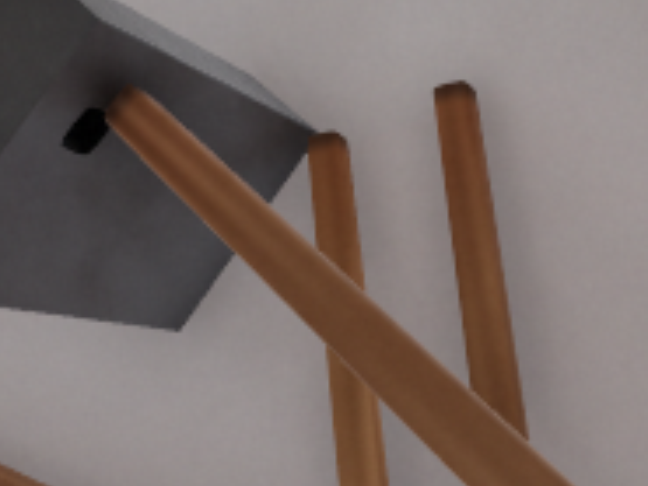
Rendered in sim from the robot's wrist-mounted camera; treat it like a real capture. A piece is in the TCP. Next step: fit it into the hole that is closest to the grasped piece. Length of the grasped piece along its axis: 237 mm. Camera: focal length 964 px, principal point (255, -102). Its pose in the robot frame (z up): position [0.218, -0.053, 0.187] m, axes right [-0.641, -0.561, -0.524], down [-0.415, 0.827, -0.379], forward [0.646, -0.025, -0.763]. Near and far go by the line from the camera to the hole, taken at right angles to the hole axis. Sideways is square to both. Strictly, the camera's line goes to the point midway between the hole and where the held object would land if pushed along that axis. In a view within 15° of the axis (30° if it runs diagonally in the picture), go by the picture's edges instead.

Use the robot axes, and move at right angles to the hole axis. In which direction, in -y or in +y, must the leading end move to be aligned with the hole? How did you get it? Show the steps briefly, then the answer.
Move right ≈ -7.2 mm, along [0.00, -0.95, -0.31]
Move away from the camera ≈ -0.7 mm, along [0.00, 0.31, -0.95]
y: -7.2 × -0.95 + -0.7 × 0.31 = 6.6 mm
=> +y

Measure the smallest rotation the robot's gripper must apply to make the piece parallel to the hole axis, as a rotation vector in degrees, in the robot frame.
[0, -3, -2]

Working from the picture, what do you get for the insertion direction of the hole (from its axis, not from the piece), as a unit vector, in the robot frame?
[1.00, 0.00, 0.00]

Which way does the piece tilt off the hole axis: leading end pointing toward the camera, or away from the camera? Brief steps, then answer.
If it were straight, the piece would be seen about 51° from end-on
It's seen about 48° from end-on
Its tail end leans 51 - 48 = 3° toward the camera, so its leading end points away from the camera
=> away

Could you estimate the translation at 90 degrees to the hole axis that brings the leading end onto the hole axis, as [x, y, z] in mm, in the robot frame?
[0.0, 6.7, 2.9]

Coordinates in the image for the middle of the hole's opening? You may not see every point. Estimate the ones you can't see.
(88, 131)

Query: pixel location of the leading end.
(125, 105)

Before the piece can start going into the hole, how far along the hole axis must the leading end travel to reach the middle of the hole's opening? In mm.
1.2 mm

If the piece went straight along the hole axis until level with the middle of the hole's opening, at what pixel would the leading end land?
(121, 101)

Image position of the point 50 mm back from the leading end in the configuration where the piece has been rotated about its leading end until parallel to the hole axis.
(331, 310)
